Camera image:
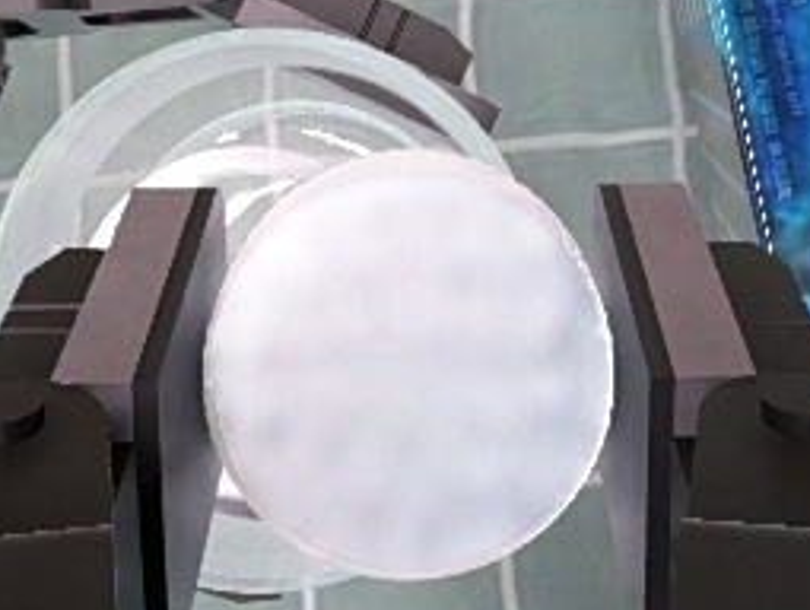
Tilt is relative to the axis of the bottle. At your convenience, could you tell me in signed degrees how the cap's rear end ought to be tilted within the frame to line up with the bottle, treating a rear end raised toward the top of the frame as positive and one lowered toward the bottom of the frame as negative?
+10°
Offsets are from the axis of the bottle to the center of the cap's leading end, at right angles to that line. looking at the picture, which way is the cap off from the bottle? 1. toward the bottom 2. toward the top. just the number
1
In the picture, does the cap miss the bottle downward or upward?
It misses downward in the picture.
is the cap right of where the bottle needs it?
yes
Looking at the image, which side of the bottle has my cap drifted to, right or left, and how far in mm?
Right, 14.1 mm
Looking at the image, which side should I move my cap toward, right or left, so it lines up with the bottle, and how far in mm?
Left, 14.1 mm
